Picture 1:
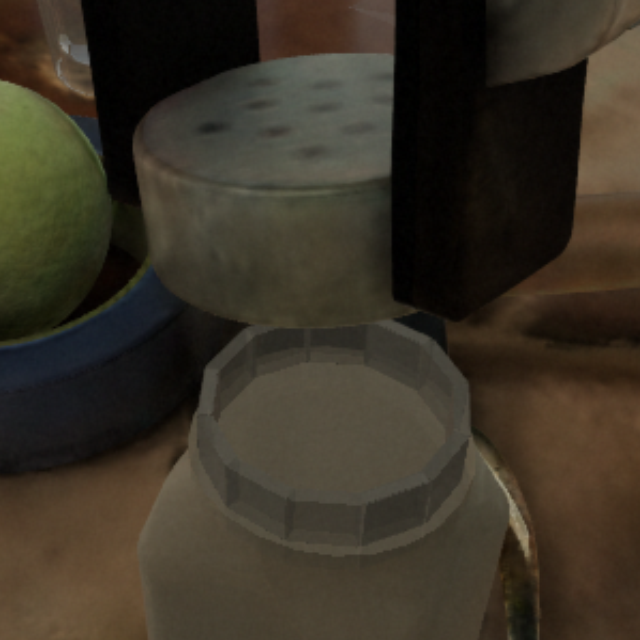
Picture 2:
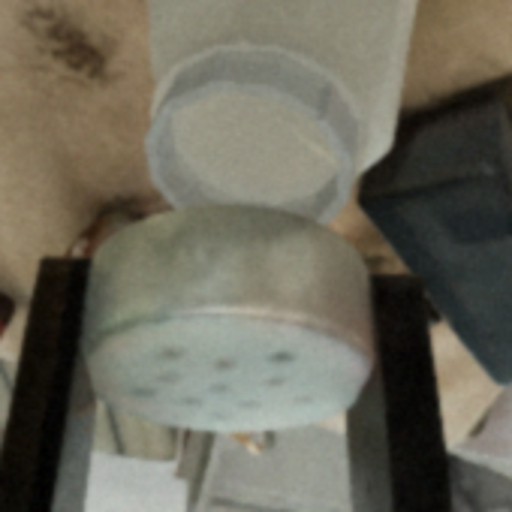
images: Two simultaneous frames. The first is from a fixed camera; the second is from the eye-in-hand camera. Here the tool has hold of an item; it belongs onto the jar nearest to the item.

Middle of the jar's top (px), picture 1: (333, 399)
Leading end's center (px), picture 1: (327, 243)
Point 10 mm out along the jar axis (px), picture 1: (338, 343)
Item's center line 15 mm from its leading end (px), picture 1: (319, 119)
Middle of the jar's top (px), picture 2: (245, 172)
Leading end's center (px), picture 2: (224, 286)
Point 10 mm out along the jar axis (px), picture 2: (231, 214)
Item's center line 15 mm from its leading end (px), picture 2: (222, 378)
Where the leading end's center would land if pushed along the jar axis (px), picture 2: (259, 172)
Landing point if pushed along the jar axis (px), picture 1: (318, 392)
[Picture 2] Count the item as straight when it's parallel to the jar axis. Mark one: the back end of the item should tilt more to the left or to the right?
left
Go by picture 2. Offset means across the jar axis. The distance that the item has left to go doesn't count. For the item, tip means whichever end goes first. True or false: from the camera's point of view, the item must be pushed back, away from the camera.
True
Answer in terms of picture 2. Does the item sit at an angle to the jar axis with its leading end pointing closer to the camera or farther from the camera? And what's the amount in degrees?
Closer, 4.0°
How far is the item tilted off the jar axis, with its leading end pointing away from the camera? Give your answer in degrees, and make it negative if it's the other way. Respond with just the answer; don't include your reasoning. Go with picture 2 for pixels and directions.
-4.0
